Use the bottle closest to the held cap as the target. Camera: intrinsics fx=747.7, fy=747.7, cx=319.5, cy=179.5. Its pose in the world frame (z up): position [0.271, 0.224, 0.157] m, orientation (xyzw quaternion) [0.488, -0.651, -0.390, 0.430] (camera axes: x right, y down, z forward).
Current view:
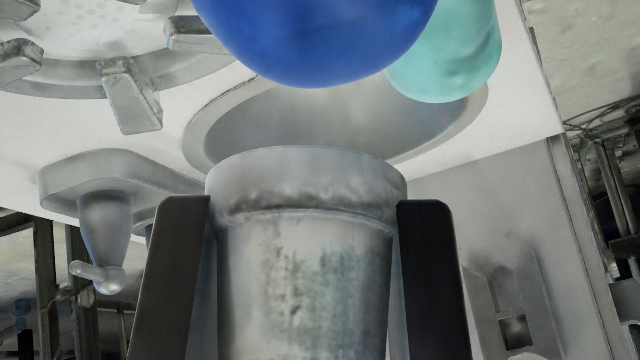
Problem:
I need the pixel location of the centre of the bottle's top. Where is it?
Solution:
[335, 60]
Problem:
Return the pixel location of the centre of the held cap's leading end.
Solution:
[306, 185]
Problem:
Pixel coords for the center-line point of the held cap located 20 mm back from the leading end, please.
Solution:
[302, 343]
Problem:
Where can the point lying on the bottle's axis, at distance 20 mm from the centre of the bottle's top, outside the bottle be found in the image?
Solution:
[363, 194]
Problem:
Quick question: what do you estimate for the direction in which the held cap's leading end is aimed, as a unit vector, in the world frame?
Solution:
[-0.08, -0.19, -0.98]
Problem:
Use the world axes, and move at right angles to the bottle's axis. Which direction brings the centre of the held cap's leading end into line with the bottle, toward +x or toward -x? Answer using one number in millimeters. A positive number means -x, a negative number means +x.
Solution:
3.5
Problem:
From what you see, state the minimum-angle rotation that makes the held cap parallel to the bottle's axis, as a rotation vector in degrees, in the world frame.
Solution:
[11, -5, 0]
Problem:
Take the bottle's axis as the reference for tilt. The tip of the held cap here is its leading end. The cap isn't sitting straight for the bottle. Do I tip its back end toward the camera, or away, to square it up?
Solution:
Away
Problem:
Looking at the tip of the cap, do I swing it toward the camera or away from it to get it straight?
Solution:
Toward
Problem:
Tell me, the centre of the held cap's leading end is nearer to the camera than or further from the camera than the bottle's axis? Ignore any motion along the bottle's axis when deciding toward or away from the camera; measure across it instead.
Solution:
nearer
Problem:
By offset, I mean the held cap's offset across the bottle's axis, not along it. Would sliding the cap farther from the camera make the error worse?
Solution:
No
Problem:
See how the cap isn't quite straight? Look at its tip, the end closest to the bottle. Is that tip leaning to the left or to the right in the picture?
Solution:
Right
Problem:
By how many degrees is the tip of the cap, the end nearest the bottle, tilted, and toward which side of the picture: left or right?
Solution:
11° to the right
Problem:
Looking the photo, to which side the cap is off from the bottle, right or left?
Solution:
Left
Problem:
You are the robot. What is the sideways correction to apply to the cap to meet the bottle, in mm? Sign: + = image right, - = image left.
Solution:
+7.0 mm
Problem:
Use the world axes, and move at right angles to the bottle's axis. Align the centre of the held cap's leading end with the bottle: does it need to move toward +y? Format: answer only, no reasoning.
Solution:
no
